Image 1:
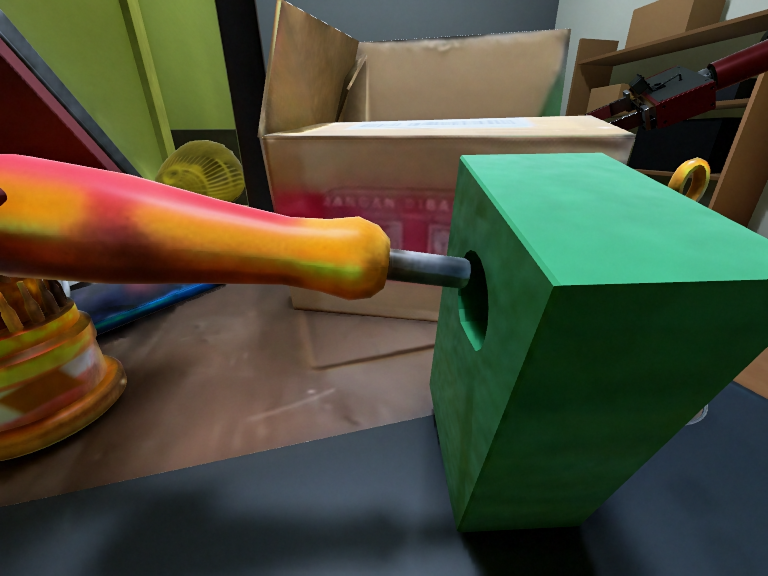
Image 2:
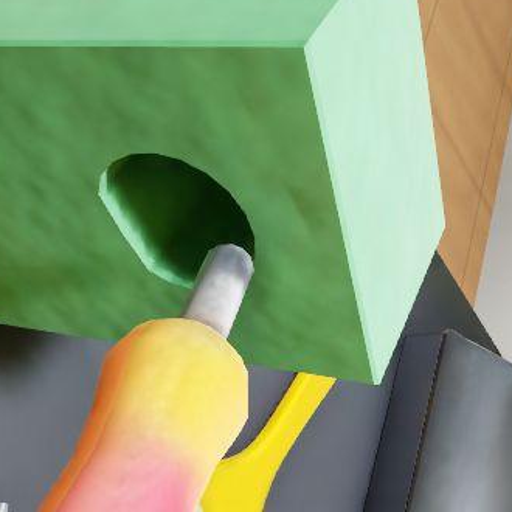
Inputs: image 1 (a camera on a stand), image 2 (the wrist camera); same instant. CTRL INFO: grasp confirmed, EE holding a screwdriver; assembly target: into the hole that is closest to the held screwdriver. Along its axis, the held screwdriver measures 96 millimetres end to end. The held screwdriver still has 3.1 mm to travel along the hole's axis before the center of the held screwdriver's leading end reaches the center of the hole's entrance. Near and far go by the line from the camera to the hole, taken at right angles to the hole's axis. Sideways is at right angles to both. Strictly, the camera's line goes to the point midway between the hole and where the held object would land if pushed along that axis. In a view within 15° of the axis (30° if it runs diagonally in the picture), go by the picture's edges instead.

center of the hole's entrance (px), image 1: [470, 300]
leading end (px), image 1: [465, 273]
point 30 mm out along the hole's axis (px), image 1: [336, 305]
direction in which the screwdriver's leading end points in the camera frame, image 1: [0.99, 0.12, 0.10]
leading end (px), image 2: [231, 260]
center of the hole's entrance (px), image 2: [174, 225]
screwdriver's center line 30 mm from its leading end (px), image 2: [149, 447]
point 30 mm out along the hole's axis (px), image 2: [48, 397]
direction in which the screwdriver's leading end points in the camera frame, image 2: [0.23, -0.60, 0.76]
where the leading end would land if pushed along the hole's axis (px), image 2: [241, 244]
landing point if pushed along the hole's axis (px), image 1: [480, 273]

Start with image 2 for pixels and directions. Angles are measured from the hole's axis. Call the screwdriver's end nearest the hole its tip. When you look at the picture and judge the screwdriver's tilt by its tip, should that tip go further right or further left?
The tip should go further right.

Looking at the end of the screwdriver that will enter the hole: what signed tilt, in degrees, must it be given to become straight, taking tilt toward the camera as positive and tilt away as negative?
7.5°

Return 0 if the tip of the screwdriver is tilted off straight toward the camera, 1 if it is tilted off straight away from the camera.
1
